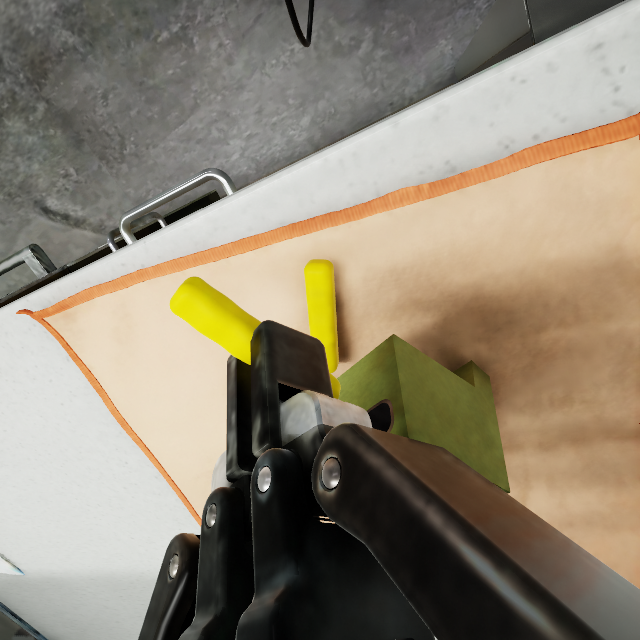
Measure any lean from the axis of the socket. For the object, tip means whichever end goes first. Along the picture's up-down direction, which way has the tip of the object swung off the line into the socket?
Downward

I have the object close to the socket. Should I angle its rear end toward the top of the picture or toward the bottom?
Bottom

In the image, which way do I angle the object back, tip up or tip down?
Tip up

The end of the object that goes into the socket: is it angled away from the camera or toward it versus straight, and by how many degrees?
Toward the camera, 7°

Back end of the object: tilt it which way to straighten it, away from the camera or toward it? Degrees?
Toward the camera, 7°

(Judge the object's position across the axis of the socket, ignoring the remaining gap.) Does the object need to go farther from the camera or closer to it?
Closer to the camera, by 6.0 mm.
